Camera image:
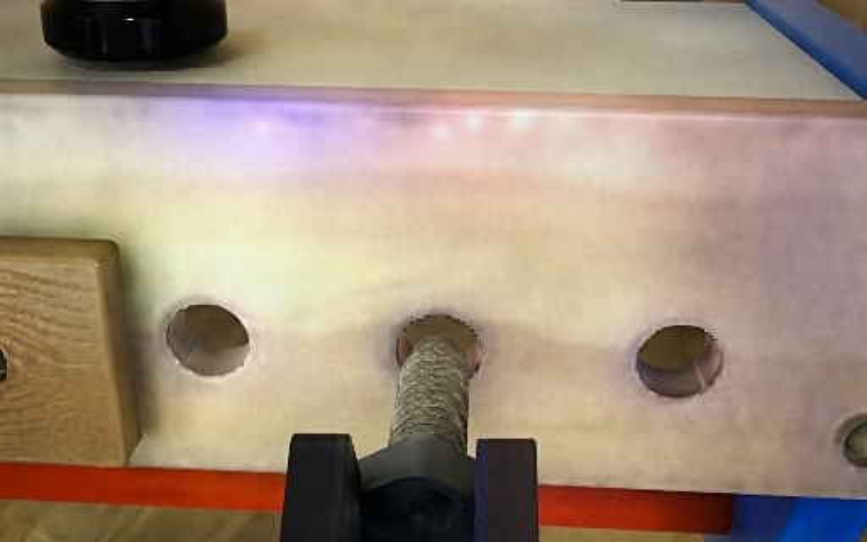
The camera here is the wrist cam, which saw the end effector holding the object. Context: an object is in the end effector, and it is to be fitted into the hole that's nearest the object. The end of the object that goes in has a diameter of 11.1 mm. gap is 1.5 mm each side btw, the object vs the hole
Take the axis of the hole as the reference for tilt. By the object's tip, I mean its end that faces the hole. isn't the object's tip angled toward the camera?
no
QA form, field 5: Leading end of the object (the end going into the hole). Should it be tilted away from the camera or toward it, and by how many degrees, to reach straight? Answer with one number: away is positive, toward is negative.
-2°
